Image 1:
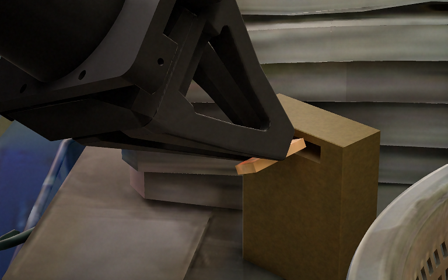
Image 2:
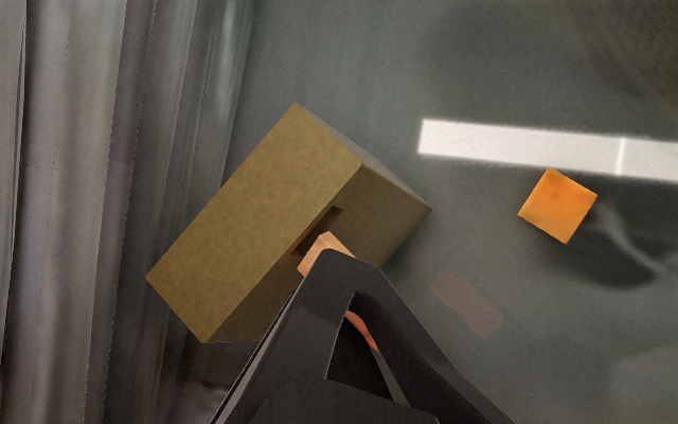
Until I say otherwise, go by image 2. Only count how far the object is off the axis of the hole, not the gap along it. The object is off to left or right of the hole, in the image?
Left
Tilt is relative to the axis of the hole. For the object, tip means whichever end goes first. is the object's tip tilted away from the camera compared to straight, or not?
no
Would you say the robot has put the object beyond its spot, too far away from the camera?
No
